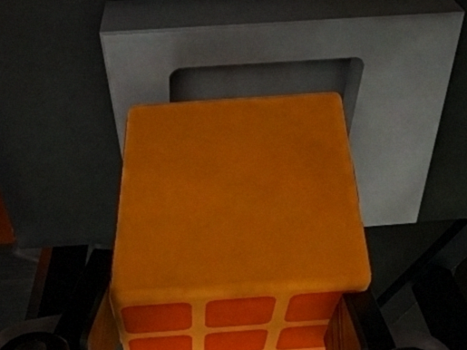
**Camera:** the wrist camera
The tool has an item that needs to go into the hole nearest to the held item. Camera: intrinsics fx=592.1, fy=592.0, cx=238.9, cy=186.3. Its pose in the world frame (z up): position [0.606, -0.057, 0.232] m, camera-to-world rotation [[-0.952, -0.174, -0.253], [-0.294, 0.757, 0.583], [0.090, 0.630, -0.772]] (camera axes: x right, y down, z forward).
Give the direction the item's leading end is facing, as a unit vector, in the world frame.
[0.06, -0.25, -0.97]
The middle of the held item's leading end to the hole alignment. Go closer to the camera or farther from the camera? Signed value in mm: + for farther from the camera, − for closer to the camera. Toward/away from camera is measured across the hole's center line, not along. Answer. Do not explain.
6
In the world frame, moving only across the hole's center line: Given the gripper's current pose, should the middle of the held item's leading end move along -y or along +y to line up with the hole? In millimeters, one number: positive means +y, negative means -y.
1
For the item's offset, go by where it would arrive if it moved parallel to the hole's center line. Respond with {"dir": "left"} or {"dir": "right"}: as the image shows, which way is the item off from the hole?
{"dir": "left"}
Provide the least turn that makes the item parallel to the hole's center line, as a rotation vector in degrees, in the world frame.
[14, 3, 0]
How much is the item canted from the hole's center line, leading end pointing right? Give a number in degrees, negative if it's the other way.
3
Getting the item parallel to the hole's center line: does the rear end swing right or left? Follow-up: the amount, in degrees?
Right, 3 degrees
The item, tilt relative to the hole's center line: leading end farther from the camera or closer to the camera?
Closer
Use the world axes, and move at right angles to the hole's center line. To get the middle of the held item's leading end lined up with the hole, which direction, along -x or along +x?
-x
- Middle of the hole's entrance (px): [260, 142]
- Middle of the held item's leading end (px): [230, 159]
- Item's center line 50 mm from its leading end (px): [242, 315]
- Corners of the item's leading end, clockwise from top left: [114, 102], [337, 88], [319, 203], [145, 215]
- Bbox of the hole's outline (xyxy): [155, 56, 363, 214]
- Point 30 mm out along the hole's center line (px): [272, 202]
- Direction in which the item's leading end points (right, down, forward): [-0.07, -0.81, 0.59]
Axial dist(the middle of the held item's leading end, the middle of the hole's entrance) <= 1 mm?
No
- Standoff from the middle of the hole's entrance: 15 mm
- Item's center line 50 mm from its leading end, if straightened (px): [246, 286]
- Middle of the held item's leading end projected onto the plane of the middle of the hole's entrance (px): [226, 132]
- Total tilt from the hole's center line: 15 degrees
